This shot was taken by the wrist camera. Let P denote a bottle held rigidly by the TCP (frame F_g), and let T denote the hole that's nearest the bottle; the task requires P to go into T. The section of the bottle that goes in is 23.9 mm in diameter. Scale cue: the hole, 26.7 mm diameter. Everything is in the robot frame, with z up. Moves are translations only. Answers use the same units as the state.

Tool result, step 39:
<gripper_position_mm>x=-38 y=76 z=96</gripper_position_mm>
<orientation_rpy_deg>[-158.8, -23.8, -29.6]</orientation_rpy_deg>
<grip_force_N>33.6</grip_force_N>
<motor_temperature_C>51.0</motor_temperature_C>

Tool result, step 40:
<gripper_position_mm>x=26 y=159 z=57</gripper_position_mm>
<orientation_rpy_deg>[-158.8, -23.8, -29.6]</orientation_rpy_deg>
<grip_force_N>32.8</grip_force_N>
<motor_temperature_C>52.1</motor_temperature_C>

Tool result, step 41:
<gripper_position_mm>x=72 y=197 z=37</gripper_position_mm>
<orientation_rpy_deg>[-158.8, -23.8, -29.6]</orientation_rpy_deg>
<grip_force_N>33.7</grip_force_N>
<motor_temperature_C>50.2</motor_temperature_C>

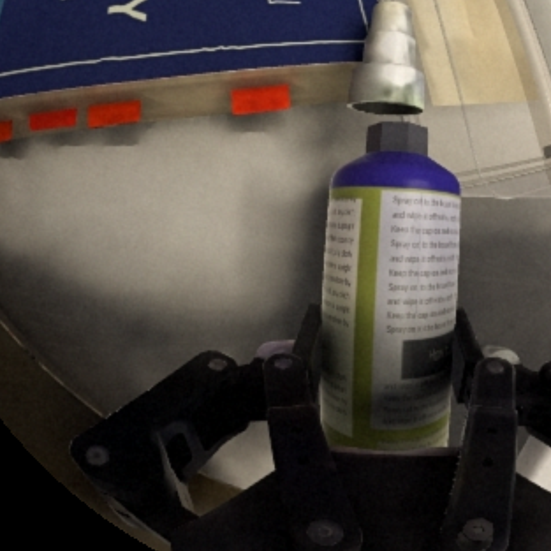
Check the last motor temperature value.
50.2 C

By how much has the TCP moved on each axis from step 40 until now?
x=46 y=38 z=-20

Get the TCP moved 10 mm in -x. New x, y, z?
x=62 y=197 z=37
